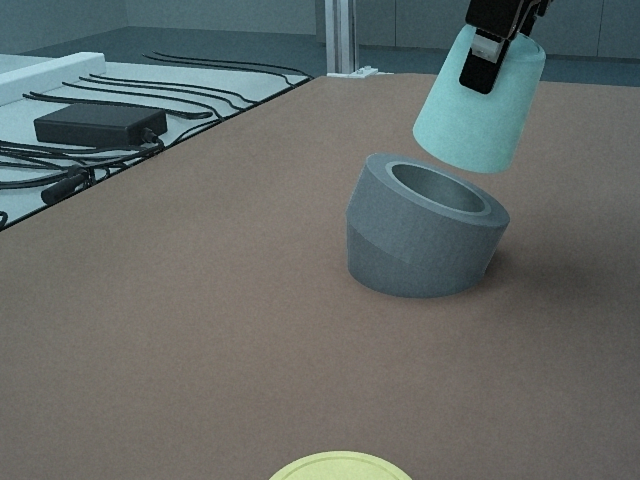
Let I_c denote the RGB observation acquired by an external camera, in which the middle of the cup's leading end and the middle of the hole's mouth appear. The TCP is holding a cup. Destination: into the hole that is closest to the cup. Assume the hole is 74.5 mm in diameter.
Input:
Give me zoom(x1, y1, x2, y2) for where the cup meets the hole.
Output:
zoom(310, 40, 530, 260)
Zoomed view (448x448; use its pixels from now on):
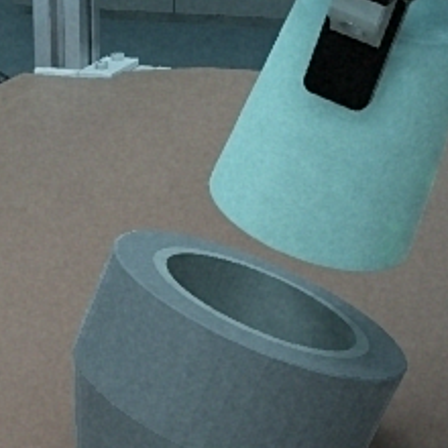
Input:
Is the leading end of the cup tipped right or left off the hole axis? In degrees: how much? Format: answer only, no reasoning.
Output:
Right, 2 deg
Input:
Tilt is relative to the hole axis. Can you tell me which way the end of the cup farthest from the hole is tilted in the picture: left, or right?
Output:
Left
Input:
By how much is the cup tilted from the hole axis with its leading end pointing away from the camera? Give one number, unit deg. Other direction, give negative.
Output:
13
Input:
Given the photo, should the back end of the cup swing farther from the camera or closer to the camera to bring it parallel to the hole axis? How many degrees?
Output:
Farther, 13 deg
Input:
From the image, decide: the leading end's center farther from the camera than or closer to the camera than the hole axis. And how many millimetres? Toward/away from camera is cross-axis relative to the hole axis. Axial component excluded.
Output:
Unclear from this view: somewhere between 9.0 mm closer and 3.0 mm farther. I'd look again from closer, or from another side.
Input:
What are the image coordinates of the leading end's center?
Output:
[309, 213]
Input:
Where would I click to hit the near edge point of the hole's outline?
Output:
[248, 327]
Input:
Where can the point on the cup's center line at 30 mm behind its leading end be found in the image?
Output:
[340, 137]
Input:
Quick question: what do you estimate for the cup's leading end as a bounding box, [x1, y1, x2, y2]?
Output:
[208, 159, 410, 271]
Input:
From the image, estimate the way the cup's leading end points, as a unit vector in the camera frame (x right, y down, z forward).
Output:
[-0.24, 0.78, 0.57]
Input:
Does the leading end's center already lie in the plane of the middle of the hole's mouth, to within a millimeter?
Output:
No
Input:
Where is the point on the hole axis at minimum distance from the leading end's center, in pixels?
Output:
[303, 207]
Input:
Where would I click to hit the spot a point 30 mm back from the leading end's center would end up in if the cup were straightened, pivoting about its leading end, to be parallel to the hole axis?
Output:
[346, 133]
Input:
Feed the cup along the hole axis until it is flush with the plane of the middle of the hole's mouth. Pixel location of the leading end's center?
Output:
[266, 306]
